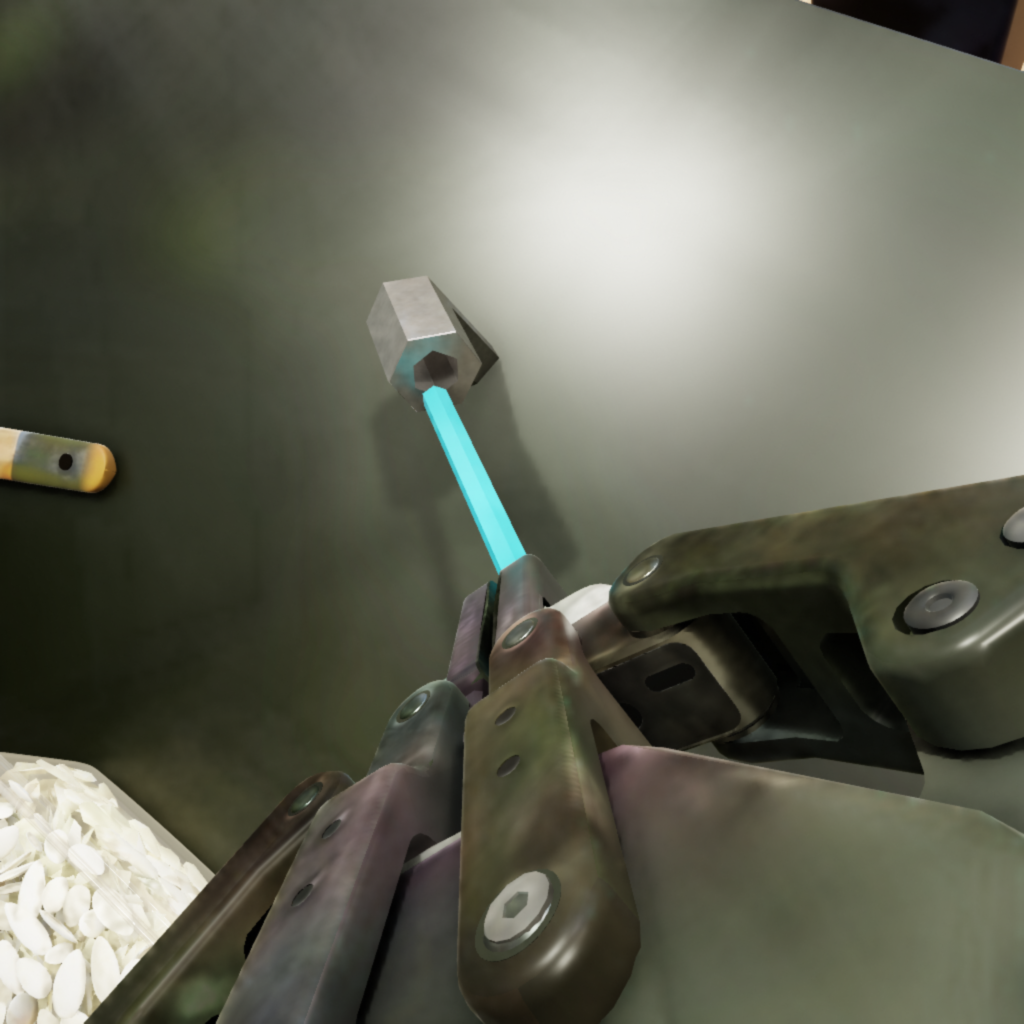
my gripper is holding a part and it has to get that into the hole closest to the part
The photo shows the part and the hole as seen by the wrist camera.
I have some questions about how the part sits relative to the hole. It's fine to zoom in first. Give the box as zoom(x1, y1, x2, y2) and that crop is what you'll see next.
zoom(360, 350, 510, 500)
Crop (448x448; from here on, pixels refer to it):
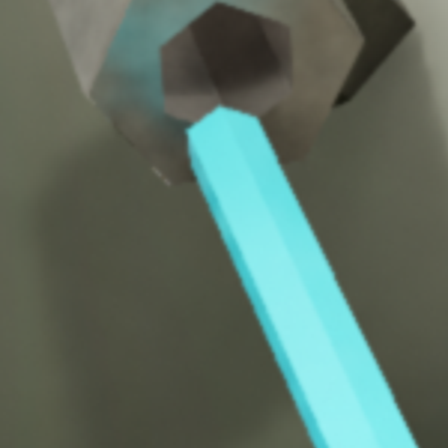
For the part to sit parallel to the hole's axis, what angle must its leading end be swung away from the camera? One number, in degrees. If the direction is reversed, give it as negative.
-0.9
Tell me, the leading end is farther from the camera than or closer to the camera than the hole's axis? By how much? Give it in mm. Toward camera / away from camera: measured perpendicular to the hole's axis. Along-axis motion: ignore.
farther, 5 mm
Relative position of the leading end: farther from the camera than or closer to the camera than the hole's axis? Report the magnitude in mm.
farther, 5 mm
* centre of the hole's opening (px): (227, 69)
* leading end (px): (224, 141)
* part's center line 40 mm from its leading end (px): (335, 404)
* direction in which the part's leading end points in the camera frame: [-0.28, -0.61, 0.74]
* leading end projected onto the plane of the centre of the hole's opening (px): (215, 121)
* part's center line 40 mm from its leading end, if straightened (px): (340, 408)
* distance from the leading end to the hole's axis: 5 mm
